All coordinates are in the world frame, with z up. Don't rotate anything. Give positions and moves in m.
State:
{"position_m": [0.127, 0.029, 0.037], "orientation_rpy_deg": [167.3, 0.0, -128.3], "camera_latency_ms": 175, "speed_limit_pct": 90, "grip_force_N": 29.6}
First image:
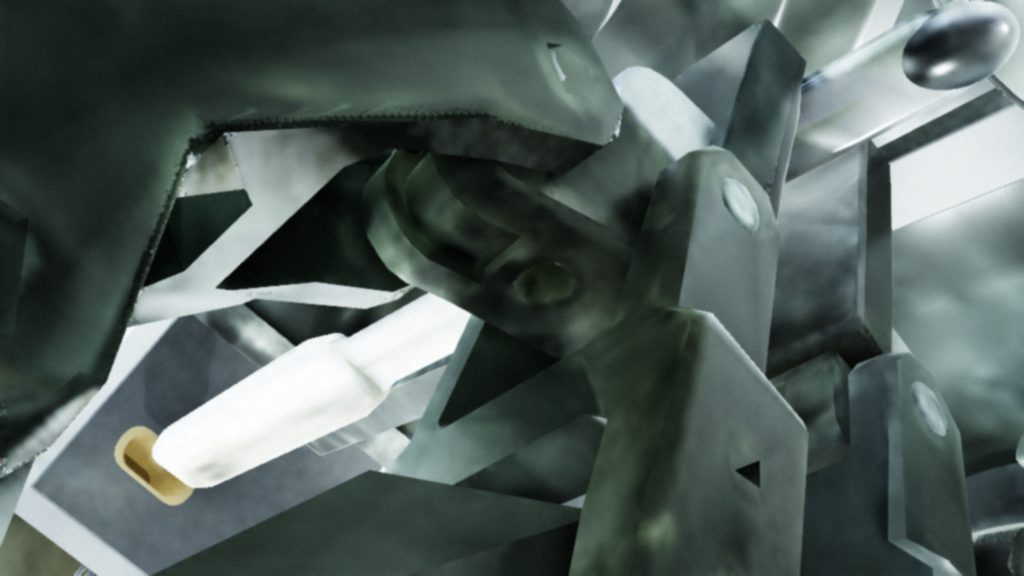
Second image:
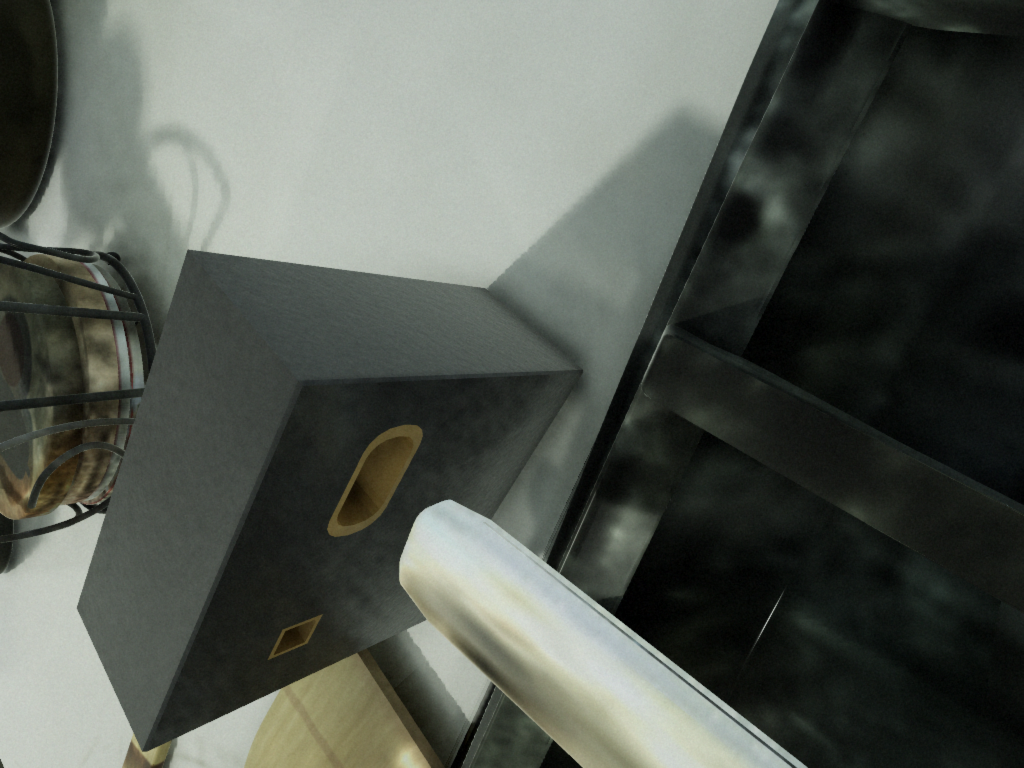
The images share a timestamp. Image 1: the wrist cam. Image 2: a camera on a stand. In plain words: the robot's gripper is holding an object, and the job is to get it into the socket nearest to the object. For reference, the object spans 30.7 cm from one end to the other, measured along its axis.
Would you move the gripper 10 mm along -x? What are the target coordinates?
[0.117, 0.029, 0.037]
